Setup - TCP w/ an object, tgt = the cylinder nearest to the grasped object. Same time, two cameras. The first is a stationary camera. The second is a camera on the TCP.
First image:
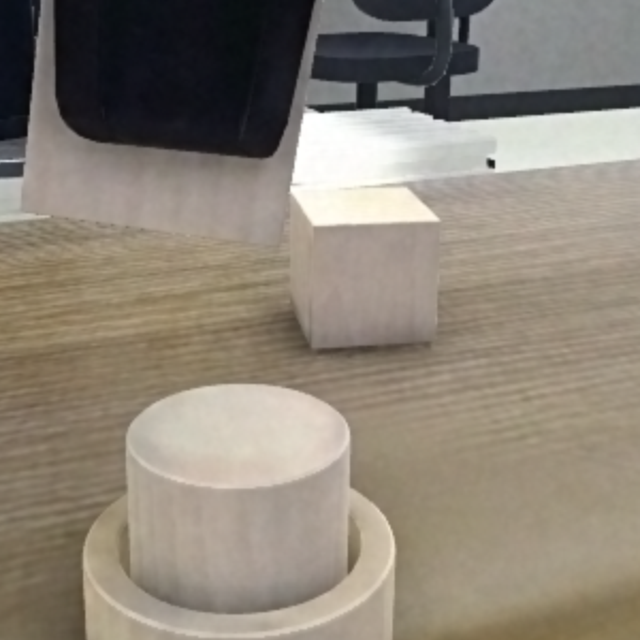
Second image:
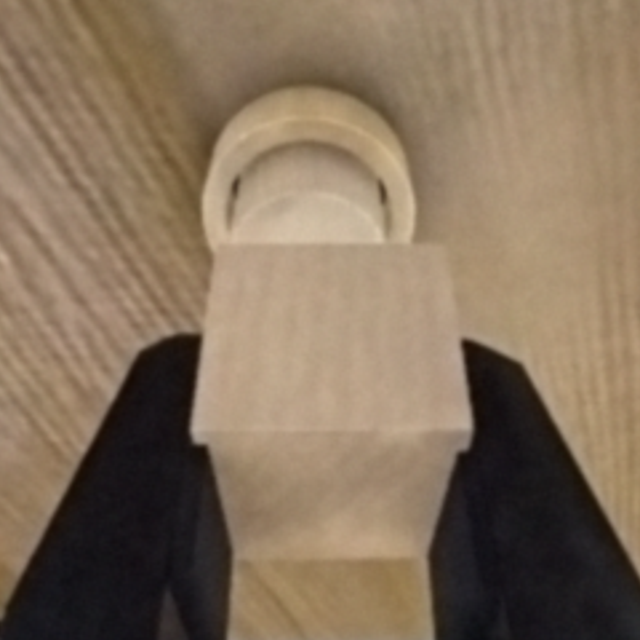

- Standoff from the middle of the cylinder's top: 30.3 mm
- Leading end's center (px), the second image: (331, 323)
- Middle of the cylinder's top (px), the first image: (238, 428)
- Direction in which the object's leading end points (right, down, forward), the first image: [-0.17, 0.94, 0.28]
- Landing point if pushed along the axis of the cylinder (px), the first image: (164, 416)
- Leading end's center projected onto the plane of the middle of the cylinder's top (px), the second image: (329, 217)
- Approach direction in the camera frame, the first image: [-0.02, 0.96, 0.29]
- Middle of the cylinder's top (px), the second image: (308, 266)
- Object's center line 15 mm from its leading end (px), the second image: (332, 407)
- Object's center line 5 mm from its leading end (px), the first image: (163, 158)
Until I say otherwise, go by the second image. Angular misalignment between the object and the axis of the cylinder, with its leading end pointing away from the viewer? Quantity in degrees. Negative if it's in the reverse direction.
-9
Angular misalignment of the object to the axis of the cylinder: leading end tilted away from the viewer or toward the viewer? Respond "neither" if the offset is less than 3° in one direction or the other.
Toward
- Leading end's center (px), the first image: (158, 197)
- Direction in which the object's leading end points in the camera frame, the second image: [-0.02, -0.79, 0.61]
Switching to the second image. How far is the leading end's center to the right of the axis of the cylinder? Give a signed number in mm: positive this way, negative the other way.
3.8
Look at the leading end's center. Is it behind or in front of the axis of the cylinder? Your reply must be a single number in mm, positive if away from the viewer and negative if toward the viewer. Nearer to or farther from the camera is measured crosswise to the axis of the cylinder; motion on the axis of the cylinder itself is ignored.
-9.9
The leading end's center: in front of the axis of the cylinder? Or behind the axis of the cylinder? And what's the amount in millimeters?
9.9 mm in front
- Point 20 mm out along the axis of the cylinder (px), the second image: (307, 334)
